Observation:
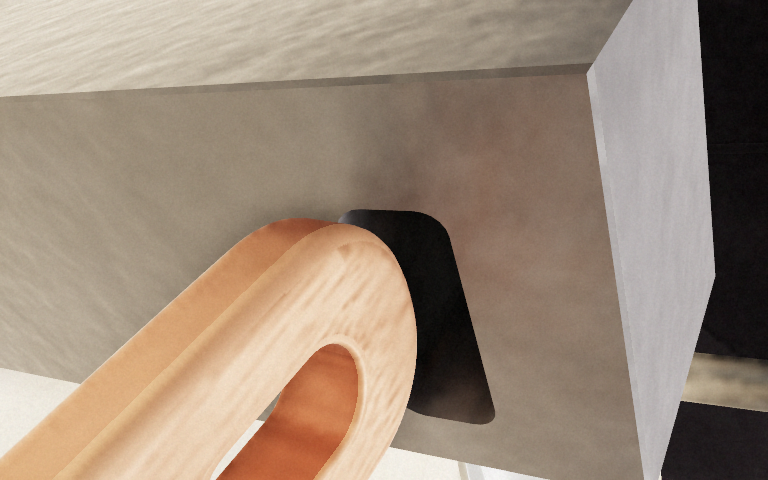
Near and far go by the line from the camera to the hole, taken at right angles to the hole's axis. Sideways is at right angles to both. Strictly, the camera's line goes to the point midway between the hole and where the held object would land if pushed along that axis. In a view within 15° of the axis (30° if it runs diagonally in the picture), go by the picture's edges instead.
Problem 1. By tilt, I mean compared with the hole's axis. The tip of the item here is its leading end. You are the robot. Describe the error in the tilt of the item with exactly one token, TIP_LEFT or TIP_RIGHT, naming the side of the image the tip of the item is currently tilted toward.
TIP_RIGHT
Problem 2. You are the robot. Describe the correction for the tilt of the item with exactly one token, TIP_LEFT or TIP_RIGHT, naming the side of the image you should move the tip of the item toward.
TIP_LEFT
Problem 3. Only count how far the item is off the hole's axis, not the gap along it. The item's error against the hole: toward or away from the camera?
Toward
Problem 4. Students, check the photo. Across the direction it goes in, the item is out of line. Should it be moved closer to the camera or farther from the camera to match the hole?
Farther
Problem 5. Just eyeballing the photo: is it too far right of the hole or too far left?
It's too far left.
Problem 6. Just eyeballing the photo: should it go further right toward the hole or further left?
It should go further right.
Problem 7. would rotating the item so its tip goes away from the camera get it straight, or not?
yes
